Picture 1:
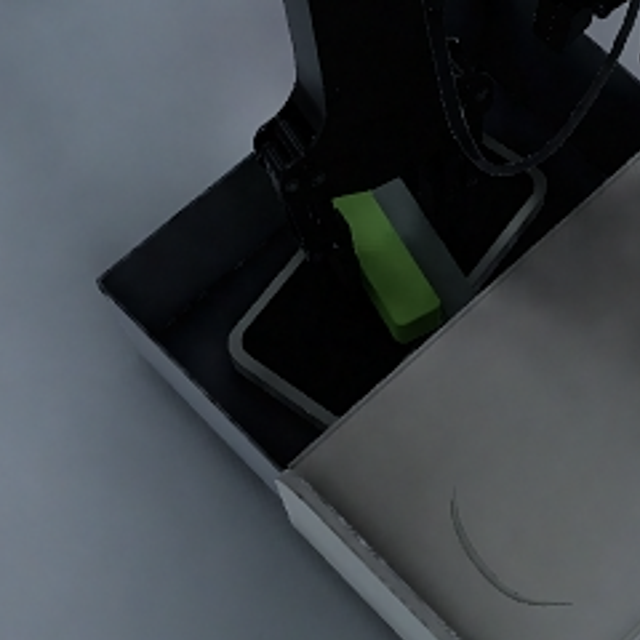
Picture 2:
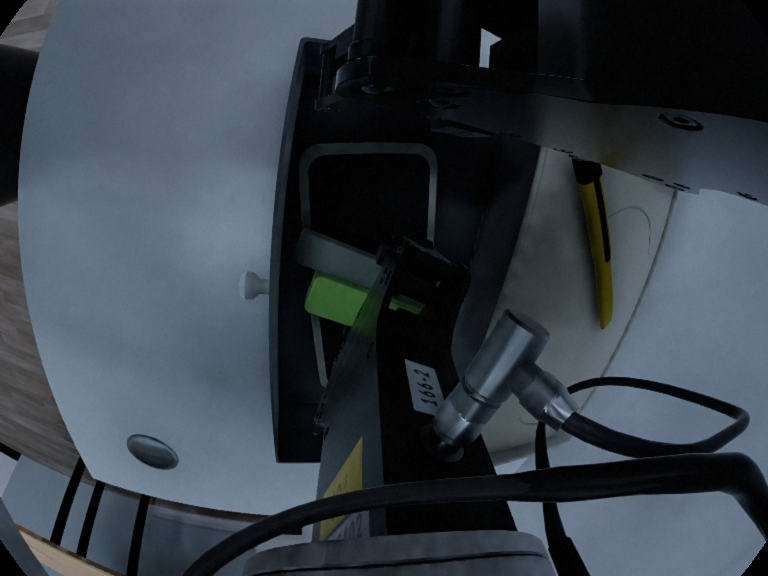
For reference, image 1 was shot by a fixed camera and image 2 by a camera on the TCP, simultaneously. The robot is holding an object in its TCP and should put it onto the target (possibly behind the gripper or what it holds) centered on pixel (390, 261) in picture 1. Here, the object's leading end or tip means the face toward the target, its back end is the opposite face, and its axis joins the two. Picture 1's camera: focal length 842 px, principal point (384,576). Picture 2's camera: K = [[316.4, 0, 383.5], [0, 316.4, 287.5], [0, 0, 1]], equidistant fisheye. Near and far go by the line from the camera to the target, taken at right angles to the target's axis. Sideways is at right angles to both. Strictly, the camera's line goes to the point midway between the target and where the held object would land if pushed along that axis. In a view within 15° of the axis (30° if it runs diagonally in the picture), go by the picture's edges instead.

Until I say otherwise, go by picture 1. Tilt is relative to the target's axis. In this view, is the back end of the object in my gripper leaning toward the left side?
Yes
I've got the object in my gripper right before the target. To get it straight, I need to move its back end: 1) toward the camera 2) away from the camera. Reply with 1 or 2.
1
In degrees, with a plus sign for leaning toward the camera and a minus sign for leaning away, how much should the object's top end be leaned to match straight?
+4°
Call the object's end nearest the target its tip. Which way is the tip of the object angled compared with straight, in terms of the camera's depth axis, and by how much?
Toward the camera, 4°
